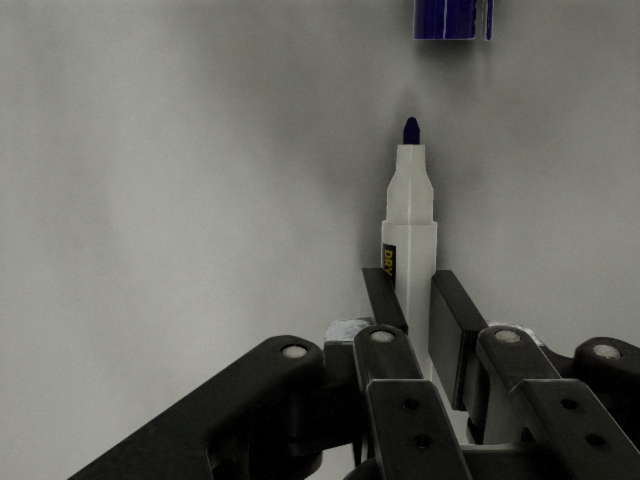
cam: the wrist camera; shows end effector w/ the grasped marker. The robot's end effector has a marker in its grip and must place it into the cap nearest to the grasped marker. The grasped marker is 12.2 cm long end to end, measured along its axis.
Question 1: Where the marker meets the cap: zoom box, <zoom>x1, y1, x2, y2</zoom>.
<zoom>270, 10, 510, 250</zoom>
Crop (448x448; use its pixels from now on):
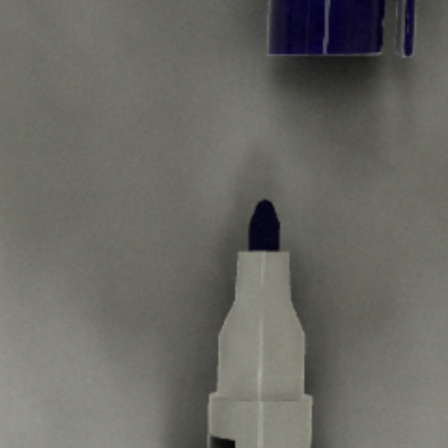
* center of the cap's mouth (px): (323, 55)
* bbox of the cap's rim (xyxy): [275, 54, 372, 55]
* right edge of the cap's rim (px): (372, 54)
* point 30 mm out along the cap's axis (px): (313, 269)
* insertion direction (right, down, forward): [-0.01, -0.95, -0.32]
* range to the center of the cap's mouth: 16.9 cm
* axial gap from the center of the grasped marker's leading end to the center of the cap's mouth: 19.5 mm
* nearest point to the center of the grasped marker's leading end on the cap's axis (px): (316, 197)
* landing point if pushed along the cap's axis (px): (270, 56)
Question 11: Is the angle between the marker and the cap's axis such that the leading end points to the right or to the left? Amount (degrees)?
1 degree left
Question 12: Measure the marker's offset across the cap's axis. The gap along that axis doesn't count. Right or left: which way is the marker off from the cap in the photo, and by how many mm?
Left, 7.3 mm
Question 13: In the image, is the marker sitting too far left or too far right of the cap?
Left
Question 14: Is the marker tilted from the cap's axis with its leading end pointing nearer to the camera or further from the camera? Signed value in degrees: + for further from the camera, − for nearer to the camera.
10
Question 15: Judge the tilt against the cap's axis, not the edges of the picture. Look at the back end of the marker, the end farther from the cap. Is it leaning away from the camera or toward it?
Toward it
